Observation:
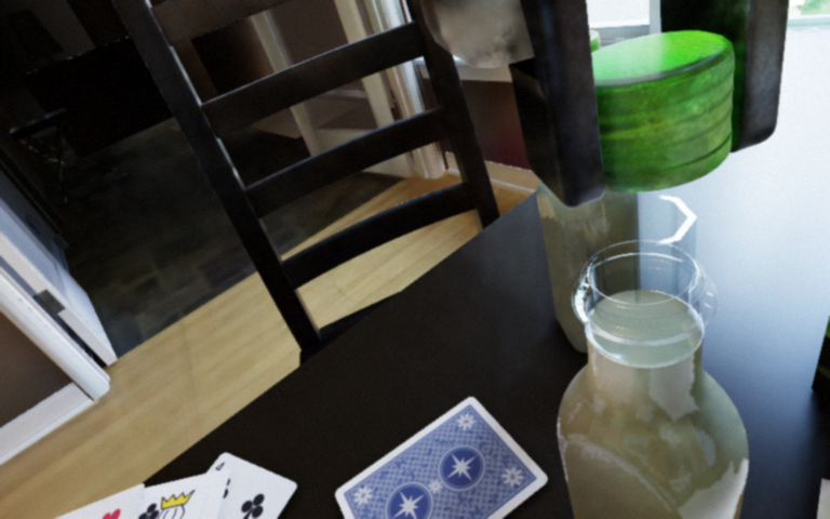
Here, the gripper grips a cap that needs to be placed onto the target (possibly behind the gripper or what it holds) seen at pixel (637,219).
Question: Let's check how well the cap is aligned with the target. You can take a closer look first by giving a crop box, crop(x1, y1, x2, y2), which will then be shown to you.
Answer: crop(530, 20, 820, 310)
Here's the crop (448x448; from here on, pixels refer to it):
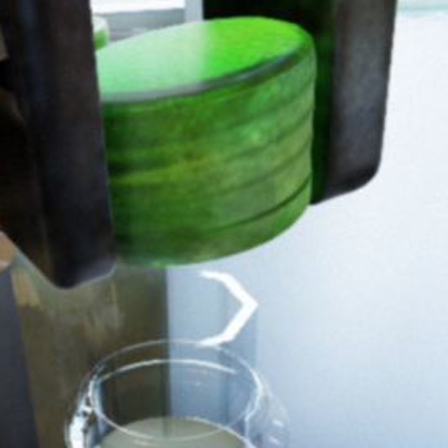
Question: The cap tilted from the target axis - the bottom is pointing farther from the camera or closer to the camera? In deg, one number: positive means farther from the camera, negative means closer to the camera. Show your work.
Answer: If it were straight, the cap would be seen about 63° from end-on
It's seen about 63° from end-on
Its rear end leans 63 - 63 = 0°
So: 0
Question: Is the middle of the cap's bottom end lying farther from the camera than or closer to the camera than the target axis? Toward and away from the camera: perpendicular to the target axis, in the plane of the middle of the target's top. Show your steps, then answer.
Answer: Bottom at (178, 209), target at (166, 307)
Gap along the axis ≈ 14.5 mm
Pushed straight on, it lands at (181, 311)
Its miss has a component of 4.6 px closer to the camera
Scale that way ≈ 4.36 px/mm
Offset = 4.6 / 4.36 = 1.1 mm
So: Closer
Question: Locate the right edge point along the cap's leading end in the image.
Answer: (309, 193)
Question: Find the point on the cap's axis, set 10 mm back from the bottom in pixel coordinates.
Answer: (175, 128)
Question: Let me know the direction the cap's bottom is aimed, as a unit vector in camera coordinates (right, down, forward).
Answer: [0.30, 0.78, 0.54]
